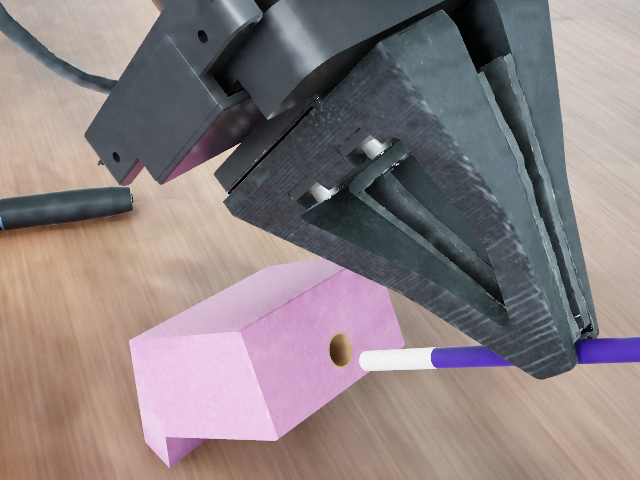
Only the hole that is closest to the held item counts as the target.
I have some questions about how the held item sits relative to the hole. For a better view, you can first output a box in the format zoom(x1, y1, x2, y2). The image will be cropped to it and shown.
zoom(290, 300, 460, 470)
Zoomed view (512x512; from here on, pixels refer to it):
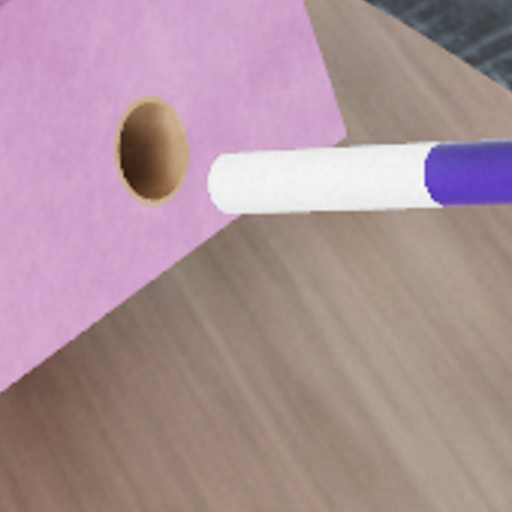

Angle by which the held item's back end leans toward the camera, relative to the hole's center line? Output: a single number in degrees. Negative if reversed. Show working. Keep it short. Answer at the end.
If it were straight, the held item would be seen about 49° from end-on
It's seen about 44° from end-on
Its back end leans 49 - 44 = 5° toward the camera, so its leading end points away from the camera
So: 5

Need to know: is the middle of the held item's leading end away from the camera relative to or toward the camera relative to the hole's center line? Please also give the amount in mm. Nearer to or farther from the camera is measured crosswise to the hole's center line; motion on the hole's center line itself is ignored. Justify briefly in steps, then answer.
Leading end at (230, 183), hole at (152, 151)
Gap along the axis ≈ 8.8 mm
Pushed straight in, it lands at (158, 186)
Its miss has a component of 4.4 px away from the camera
Scale that way ≈ 7.32 px/mm
Offset = 4.4 / 7.32 = 0.6 mm
So: Away, 0.6 mm

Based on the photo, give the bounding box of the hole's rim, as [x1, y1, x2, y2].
[118, 102, 184, 200]

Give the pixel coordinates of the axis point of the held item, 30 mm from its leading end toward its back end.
(481, 172)

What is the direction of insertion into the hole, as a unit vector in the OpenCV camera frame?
[-0.72, 0.12, 0.68]

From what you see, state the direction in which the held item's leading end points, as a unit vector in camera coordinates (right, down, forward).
[-0.65, 0.12, 0.75]

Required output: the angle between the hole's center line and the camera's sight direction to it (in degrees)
47 degrees

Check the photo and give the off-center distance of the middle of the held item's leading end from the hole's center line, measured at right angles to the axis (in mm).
3.3 mm
